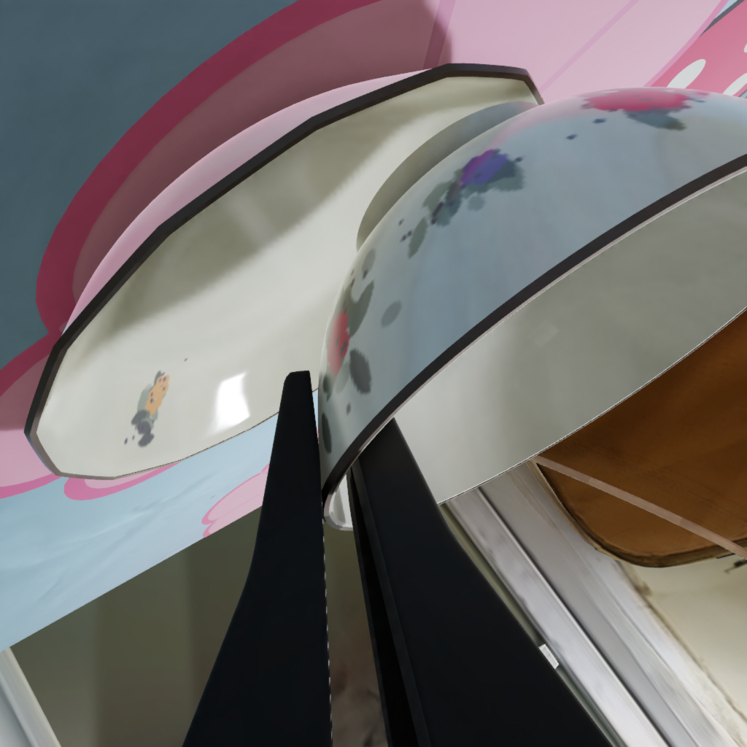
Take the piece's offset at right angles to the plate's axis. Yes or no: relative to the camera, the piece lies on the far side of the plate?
No
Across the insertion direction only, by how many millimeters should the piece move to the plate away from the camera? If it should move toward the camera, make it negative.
+16.5 mm
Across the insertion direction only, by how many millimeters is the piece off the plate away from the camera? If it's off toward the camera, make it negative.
-16.5 mm
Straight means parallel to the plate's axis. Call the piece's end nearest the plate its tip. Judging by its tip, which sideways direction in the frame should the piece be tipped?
Left
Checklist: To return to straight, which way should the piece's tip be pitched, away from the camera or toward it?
The tip should be pitched 9.9° toward the camera.
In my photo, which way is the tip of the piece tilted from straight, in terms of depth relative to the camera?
Away from the camera
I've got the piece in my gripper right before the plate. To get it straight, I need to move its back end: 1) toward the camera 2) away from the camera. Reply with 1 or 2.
2
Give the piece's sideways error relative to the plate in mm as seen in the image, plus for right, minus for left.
+32.8 mm
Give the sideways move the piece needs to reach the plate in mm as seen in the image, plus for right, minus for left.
-32.8 mm
